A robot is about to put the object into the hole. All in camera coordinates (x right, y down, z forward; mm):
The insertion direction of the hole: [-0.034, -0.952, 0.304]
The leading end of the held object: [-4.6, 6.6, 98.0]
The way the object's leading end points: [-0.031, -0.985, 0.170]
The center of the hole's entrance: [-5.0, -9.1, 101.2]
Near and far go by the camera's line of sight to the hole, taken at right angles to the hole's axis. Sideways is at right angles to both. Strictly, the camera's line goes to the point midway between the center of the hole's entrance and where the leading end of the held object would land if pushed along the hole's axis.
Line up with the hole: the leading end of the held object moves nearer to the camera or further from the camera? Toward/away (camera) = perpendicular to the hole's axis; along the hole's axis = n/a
Nearer

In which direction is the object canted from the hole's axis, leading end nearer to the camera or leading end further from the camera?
Nearer

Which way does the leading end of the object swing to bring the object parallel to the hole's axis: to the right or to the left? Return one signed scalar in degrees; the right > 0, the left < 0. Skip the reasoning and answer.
0
